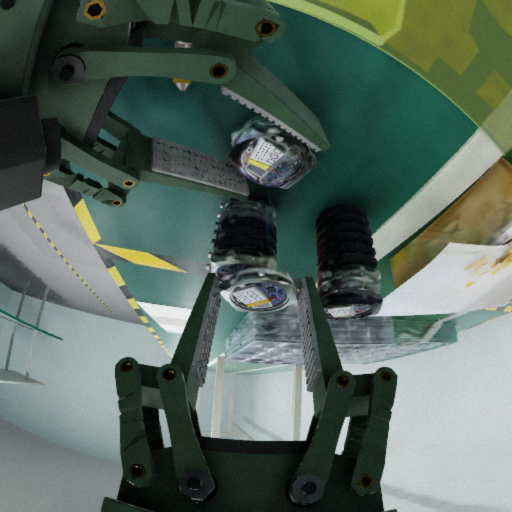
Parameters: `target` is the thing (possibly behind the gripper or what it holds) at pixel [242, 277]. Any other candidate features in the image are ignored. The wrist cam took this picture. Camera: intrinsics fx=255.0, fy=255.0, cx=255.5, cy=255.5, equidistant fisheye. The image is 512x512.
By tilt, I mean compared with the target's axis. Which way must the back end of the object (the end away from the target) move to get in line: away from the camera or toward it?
Away from the camera

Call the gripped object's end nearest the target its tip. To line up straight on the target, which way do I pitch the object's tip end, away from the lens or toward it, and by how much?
Toward the lens, 10°

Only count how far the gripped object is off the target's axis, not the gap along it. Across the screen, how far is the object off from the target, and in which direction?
11.9 mm to the right

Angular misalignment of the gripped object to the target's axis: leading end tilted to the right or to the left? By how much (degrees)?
1° left

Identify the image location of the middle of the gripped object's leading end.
(260, 285)

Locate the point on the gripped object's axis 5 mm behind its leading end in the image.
(259, 292)

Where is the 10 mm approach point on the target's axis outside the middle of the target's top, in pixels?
(241, 291)

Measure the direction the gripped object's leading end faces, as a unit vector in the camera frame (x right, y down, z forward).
[0.04, -0.78, 0.62]

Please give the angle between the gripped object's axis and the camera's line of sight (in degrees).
58

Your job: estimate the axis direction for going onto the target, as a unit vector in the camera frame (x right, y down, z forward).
[0.06, -0.88, 0.48]

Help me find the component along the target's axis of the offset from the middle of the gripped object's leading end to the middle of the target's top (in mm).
5.5

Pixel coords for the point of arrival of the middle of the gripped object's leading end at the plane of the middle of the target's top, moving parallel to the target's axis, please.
(260, 278)

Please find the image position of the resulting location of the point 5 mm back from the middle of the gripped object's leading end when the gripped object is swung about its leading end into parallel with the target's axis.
(259, 293)
